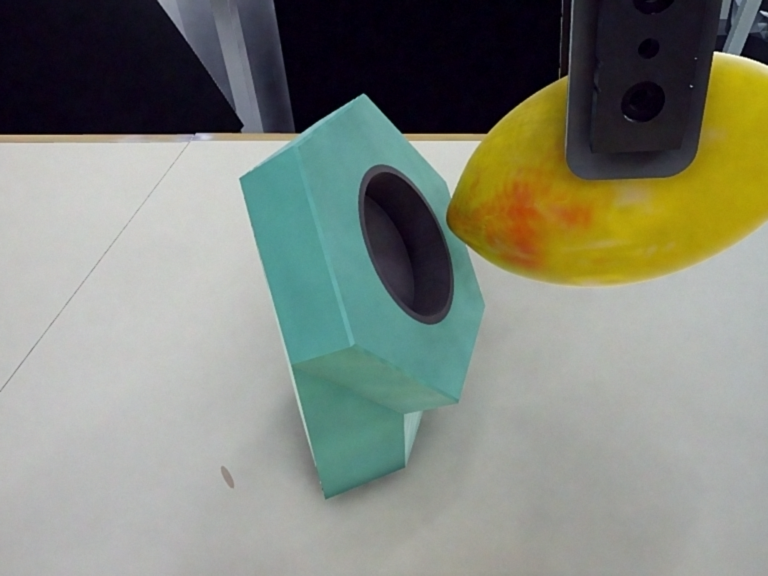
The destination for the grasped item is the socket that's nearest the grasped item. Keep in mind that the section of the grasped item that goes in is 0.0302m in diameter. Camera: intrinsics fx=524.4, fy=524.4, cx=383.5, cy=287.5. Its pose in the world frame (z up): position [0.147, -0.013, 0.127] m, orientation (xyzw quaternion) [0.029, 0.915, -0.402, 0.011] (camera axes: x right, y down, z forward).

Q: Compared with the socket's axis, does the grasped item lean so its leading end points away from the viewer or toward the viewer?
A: toward

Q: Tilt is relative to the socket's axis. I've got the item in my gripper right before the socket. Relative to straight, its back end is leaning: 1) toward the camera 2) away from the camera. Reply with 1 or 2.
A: 2

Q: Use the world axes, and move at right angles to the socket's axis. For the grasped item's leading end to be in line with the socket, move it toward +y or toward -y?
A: +y

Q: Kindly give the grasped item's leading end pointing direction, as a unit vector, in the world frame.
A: [0.92, -0.15, -0.35]

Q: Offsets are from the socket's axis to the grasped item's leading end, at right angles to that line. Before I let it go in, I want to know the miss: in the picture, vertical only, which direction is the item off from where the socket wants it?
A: Up

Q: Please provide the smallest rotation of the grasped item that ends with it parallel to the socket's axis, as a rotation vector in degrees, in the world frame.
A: [0, 12, -5]

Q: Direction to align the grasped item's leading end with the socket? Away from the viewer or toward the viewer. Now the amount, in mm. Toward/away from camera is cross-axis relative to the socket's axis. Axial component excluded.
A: toward, 16.6 mm

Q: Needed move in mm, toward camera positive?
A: 16.6 mm
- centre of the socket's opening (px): (411, 243)
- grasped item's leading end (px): (446, 222)
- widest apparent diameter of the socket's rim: 153 px
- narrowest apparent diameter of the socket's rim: 70 px
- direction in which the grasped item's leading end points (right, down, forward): [-0.91, 0.21, 0.34]
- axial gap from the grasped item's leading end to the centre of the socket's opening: 3.3 mm
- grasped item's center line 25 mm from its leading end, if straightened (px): (539, 184)
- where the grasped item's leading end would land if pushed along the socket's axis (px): (435, 227)
